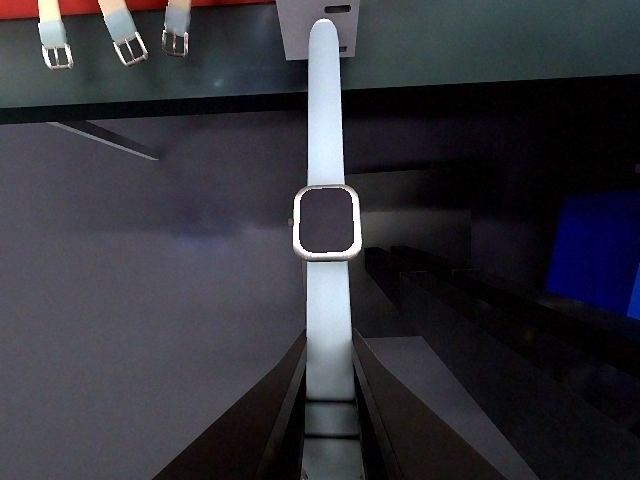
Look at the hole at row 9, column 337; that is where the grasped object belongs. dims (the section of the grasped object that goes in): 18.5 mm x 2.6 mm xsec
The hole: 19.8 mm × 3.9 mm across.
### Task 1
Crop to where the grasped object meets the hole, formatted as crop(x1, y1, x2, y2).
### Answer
crop(290, 0, 390, 100)
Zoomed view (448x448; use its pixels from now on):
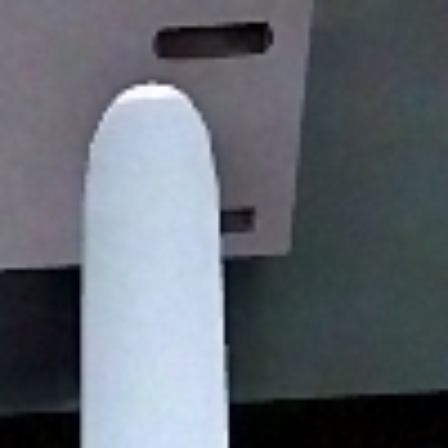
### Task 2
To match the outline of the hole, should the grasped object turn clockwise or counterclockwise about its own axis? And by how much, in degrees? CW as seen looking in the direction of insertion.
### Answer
1.4 degrees clockwise
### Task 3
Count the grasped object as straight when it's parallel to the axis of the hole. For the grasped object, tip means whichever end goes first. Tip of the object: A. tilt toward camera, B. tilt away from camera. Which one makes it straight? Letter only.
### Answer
B
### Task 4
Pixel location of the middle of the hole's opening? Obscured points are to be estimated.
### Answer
(213, 42)
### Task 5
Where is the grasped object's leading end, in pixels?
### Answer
(148, 93)
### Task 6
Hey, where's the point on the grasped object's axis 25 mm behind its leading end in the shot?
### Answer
(151, 207)
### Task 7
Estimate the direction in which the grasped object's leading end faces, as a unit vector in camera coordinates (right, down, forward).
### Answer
[-0.01, -0.97, 0.25]
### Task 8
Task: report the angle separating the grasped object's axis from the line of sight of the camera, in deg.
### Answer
27.9
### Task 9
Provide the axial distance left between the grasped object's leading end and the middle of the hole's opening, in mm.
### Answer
13.0
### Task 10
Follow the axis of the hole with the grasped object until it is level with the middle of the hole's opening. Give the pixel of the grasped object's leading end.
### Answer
(148, 46)
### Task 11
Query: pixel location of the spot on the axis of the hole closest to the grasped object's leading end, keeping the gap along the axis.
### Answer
(215, 89)
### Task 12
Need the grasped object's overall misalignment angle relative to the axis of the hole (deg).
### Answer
4.1
